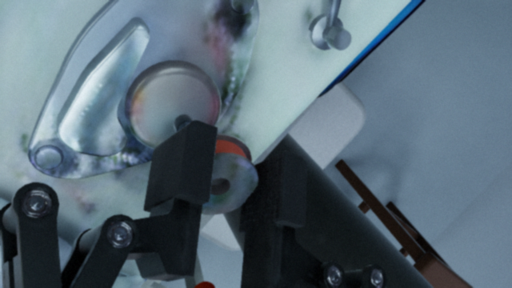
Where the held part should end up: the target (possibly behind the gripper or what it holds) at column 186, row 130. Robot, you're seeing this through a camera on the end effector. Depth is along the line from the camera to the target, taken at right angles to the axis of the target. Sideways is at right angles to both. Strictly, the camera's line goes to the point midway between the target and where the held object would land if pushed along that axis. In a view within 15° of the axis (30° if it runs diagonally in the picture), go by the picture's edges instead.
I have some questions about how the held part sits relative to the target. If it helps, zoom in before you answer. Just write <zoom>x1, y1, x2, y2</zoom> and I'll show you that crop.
<zoom>170, 110, 280, 220</zoom>
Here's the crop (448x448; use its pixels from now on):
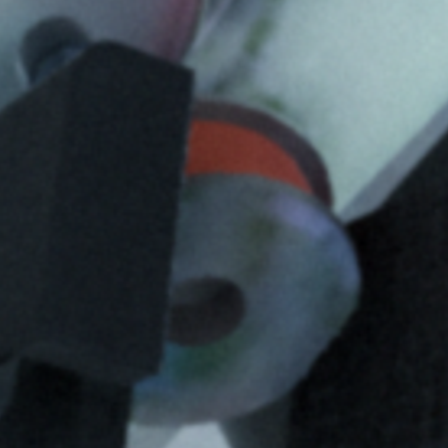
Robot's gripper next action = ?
Tilt the held part's tail end 11° right and 8° toward the camera, pivoting on its leading end. Shift the held part 1.6 mm left and 9.9 mm toward the camera. Then slide it straight on.
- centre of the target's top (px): (70, 82)
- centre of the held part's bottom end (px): (174, 218)
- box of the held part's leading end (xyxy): [14, 91, 330, 333]
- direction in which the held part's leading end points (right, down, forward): [-0.22, -0.63, 0.75]
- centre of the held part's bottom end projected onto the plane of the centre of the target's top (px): (153, 182)
